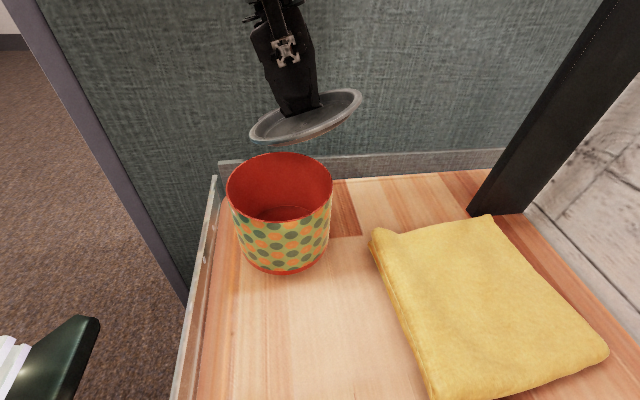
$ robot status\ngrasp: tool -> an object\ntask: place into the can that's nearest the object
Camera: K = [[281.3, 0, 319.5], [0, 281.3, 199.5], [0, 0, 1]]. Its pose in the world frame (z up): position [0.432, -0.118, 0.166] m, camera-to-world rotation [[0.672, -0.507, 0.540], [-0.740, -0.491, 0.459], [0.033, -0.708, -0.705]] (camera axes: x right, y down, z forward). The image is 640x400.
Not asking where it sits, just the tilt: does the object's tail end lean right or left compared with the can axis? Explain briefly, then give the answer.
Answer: Lower end at [307, 123]
10 mm back along its center line: [301, 106]
If it were straight, that would be at [307, 107]
The difference has a component of 6.0 px left
At about 1.82 px/mm, that's 6.0 / 1.82 = 3.3 mm
Its tail end leans asin(3.3 / 10) = 19° that way, so its lower end points right
Answer: left
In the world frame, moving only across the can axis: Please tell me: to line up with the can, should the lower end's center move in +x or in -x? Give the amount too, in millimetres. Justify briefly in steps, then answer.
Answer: Move right ≈ -17.3 mm, along [0.74, -0.68, 0.00]
Move away from the camera ≈ -16.0 mm, along [0.68, 0.74, 0.00]
x: -17.3 × 0.74 + -16.0 × 0.68 = -23.7 mm
Answer: -x, 23.7 mm
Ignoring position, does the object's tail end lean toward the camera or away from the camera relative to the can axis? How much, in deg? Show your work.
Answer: If it were straight, the object would be seen about 60° from end-on
It's seen about 73° from end-on
Its tail end leans 73 - 60 = 13° away from the camera, so its lower end points toward the camera
Answer: away, 13°
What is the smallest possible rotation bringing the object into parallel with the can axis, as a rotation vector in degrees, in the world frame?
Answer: [22, 6, 0]
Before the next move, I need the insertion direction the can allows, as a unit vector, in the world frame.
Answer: [0.00, 0.00, -1.00]
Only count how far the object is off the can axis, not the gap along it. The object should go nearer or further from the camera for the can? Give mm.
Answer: Nearer, 16.0 mm.
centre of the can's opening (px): [280, 182]
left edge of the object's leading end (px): [262, 140]
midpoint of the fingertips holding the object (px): [303, 107]
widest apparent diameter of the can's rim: 104 px
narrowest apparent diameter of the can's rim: 69 px
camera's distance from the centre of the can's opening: 17.1 cm
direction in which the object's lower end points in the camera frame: [0.32, 0.78, 0.53]
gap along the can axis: 29.7 mm
